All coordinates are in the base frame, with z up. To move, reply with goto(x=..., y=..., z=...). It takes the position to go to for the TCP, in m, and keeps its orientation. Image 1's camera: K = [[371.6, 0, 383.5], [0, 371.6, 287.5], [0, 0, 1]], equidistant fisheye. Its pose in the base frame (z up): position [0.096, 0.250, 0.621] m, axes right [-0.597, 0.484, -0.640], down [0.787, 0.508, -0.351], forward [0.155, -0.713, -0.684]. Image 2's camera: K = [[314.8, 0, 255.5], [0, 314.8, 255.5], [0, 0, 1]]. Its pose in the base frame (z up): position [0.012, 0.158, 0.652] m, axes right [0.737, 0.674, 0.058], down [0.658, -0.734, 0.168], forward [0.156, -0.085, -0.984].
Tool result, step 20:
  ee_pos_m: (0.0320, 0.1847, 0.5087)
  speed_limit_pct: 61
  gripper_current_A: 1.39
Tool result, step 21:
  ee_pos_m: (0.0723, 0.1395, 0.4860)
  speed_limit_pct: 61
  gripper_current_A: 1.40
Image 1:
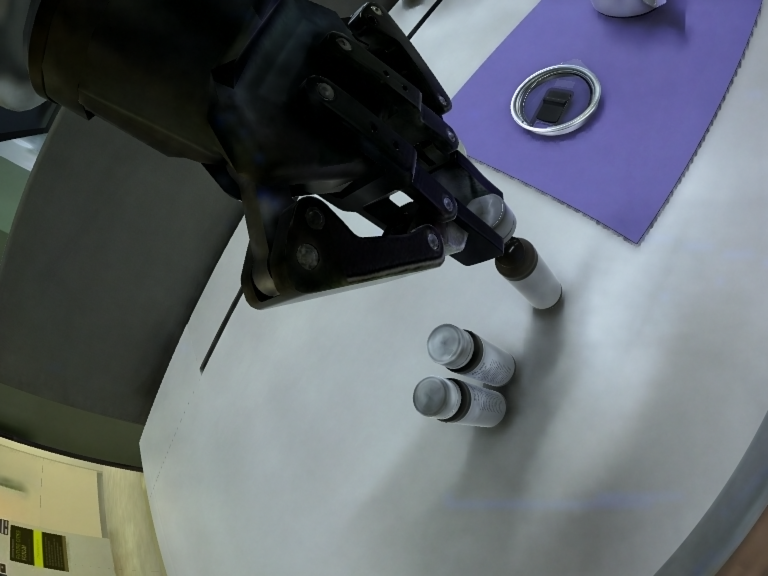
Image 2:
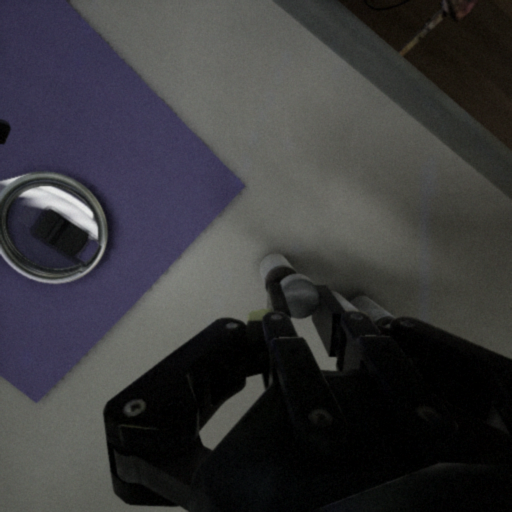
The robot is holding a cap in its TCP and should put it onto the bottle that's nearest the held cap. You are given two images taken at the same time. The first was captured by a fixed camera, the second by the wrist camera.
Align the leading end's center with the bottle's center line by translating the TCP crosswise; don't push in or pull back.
goto(x=0.0742, y=0.1349, z=0.4860)
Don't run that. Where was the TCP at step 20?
(0.0320, 0.1847, 0.5087)
